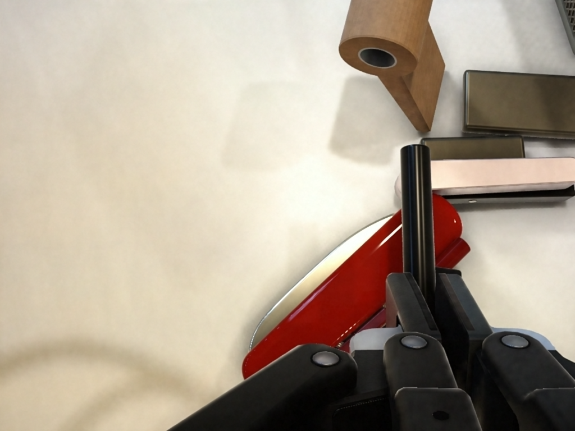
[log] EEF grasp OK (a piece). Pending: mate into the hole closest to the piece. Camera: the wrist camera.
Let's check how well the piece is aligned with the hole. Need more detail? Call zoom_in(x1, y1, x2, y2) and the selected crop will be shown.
zoom_in(315, 40, 575, 300)
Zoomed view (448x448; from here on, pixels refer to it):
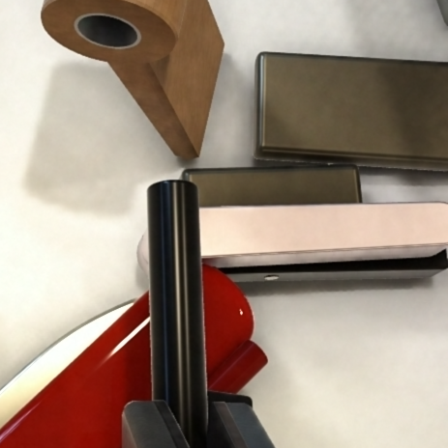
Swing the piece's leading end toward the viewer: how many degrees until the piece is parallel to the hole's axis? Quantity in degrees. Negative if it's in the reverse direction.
1
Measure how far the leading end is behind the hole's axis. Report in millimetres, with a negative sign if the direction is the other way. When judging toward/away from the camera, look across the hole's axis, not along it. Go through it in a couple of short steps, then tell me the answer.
Leading end at [172, 187], hole at [107, 31]
Gap along the axis ≈ 22.4 mm
Pushed straight in, it lands at [199, 68]
Its miss has a component of 18.3 px away from the viewer
Scale that way ≈ 2.68 px/mm
Offset = 18.3 / 2.68 = 6.8 mm
=> 6.8
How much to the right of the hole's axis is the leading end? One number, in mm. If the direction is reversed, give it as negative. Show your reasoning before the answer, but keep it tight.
Leading end at [172, 187], hole at [107, 31]
Gap along the axis ≈ 22.4 mm
Pushed straight in, it lands at [199, 68]
Its miss has a component of 98.2 px to the right
Scale that way ≈ 5.86 px/mm
Offset = 98.2 / 5.86 = 16.8 mm
=> 16.8
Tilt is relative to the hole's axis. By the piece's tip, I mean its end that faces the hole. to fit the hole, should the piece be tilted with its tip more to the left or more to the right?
right
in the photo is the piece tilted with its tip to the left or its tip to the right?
left
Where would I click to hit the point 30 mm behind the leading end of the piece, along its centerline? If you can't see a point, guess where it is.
[178, 360]
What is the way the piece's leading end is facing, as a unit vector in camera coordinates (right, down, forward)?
[0.02, -0.97, 0.23]
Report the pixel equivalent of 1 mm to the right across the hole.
5.9
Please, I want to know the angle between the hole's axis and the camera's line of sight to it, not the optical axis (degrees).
63°
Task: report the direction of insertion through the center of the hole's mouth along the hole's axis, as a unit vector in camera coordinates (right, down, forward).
[0.25, -0.95, 0.19]
